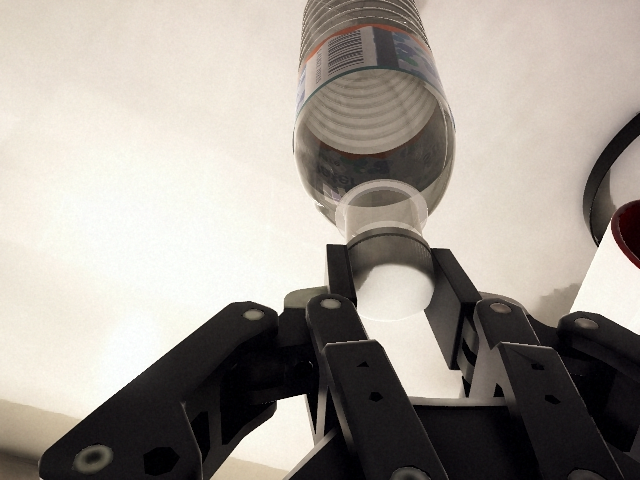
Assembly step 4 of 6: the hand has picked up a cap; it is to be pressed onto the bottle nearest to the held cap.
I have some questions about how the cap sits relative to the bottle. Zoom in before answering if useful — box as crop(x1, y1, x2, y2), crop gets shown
crop(280, 140, 470, 330)
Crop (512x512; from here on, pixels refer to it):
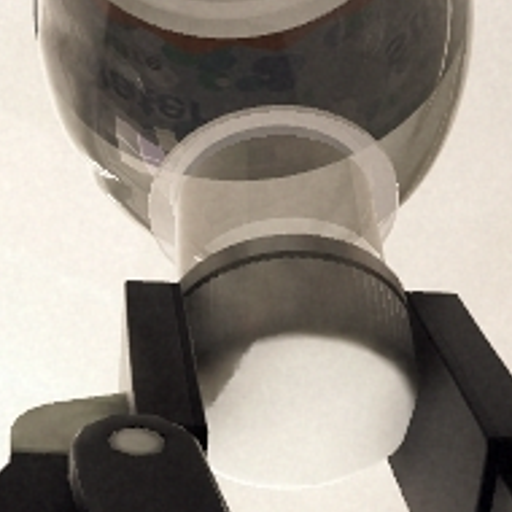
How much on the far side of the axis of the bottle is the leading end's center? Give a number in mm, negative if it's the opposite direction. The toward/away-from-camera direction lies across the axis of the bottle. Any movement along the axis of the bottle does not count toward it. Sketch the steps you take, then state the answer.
Leading end at [284, 323], bottle at [273, 212]
Gap along the axis ≈ 15.0 mm
Pushed straight on, it lands at [275, 240]
Its miss has a component of 28.0 px farther from the camera
Scale that way ≈ 5.67 px/mm
Offset = 28.0 / 5.67 = 4.9 mm
Answer: 4.9
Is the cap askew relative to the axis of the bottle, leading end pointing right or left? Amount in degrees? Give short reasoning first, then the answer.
Leading end at [284, 323]
10 mm back along its center line: [291, 384]
If it were straight, that would be at [291, 385]
The difference has a component of 0.1 px left
At about 8.53 px/mm, that's 0.1 / 8.53 = 0.0 mm
Its tail end leans asin(0.0 / 10) = 0° that way
Answer: 0°
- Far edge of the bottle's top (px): [282, 300]
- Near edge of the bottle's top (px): [262, 114]
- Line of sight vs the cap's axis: 46°
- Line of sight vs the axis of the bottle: 42°
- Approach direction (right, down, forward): [0.01, -0.70, 0.72]
